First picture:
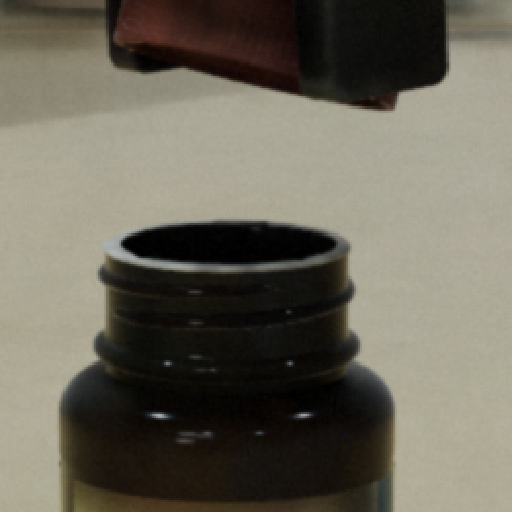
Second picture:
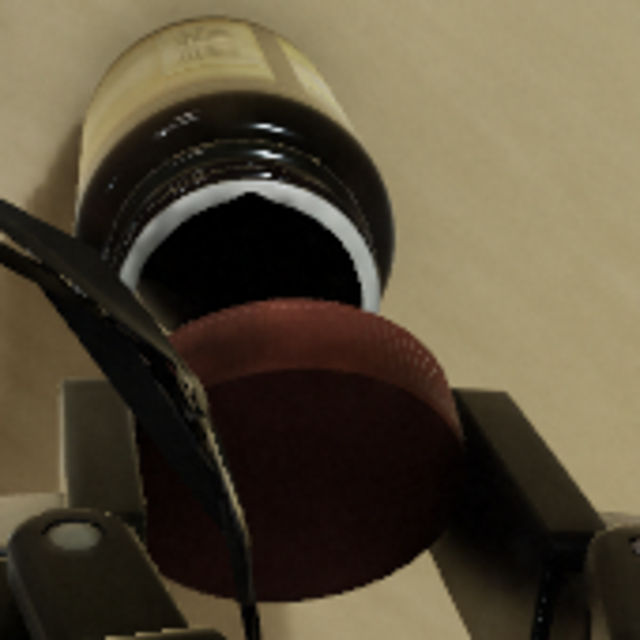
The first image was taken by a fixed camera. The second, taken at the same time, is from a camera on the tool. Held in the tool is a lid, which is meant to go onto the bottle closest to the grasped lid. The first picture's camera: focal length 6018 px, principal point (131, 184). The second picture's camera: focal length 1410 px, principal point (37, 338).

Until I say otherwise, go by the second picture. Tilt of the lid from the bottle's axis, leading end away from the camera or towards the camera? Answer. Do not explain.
towards

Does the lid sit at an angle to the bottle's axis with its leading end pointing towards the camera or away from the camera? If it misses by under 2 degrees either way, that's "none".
towards

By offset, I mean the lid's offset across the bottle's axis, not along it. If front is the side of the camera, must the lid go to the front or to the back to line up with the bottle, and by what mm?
To the front, 6.7 mm.

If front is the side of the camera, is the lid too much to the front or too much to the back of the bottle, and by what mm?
Too much to the back, 6.7 mm.

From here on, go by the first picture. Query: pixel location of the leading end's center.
(253, 75)

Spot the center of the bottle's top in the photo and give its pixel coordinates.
(226, 243)

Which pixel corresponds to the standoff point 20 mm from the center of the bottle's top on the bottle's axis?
(227, 103)

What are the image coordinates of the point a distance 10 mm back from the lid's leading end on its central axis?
(270, 6)

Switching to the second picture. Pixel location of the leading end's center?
(277, 428)

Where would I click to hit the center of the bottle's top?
(246, 307)

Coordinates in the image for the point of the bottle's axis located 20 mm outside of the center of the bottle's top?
(260, 369)

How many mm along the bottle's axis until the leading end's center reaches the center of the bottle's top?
23.0 mm

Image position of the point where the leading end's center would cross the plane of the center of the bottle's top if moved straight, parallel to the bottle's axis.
(259, 352)

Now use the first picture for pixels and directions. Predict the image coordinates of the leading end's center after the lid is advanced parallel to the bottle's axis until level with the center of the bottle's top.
(253, 235)

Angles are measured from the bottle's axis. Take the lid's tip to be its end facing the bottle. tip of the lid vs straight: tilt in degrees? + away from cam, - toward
-14°
